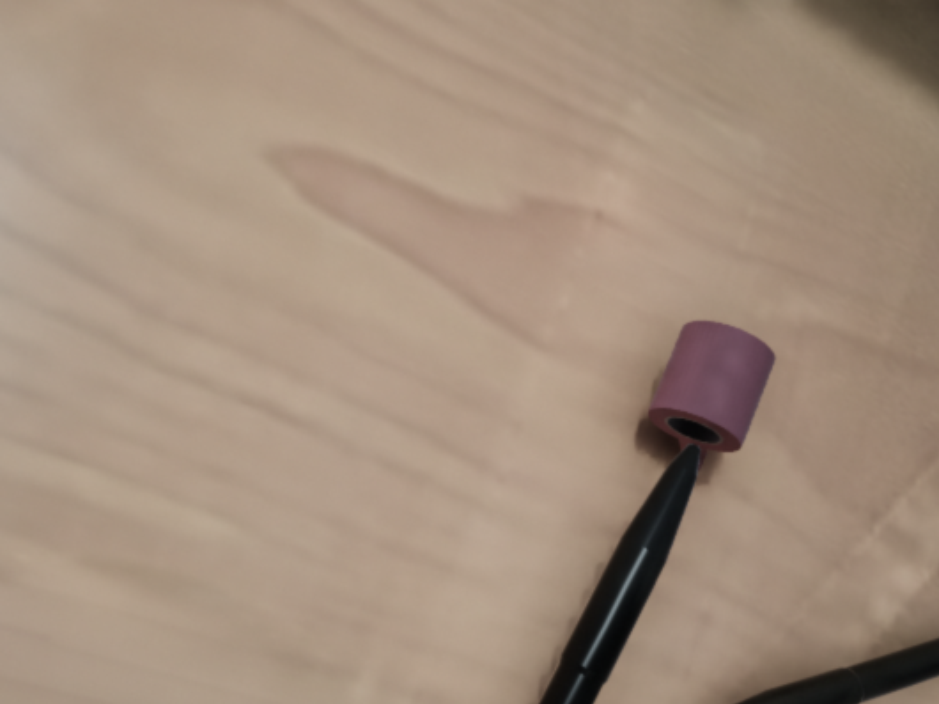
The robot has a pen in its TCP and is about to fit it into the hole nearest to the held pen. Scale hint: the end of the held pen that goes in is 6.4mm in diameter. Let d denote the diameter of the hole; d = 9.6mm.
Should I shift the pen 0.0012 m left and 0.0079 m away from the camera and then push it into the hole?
Not yet. Swing the pen's tail end 4° right, pivoting on its leading end. Then make that move, and guide it straight in.
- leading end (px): (695, 445)
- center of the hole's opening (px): (693, 430)
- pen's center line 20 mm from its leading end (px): (642, 552)
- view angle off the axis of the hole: 73°
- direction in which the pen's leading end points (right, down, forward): [0.47, -0.86, 0.19]
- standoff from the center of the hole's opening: 0.0048 m
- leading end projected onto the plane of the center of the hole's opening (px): (705, 419)
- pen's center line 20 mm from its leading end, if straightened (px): (651, 555)
